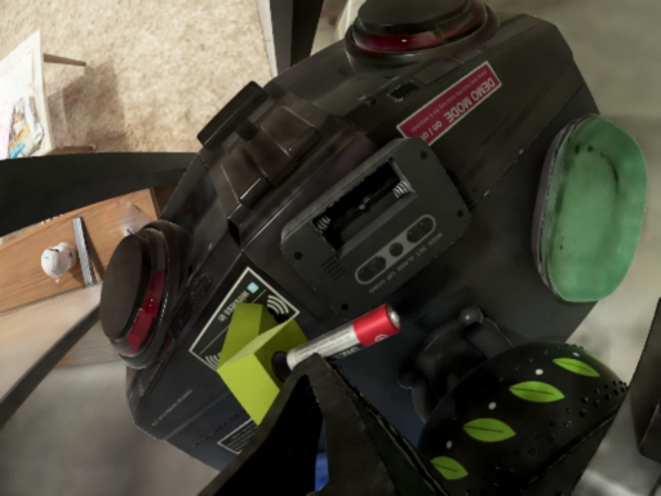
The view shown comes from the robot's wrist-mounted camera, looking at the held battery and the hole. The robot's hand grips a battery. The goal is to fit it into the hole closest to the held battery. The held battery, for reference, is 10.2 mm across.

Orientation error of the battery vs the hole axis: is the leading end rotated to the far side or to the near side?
near side
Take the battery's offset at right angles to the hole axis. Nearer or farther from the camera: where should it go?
nearer
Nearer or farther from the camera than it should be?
farther
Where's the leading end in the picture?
(295, 362)
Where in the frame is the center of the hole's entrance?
(284, 366)
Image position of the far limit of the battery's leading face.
(302, 359)
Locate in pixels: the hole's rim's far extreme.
(293, 363)
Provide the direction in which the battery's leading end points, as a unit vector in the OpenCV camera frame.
[-0.79, 0.50, 0.36]
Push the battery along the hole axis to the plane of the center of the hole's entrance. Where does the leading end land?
(288, 364)
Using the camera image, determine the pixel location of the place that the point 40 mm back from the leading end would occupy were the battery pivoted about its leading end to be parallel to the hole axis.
(384, 322)
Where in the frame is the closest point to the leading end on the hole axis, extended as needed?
(290, 364)
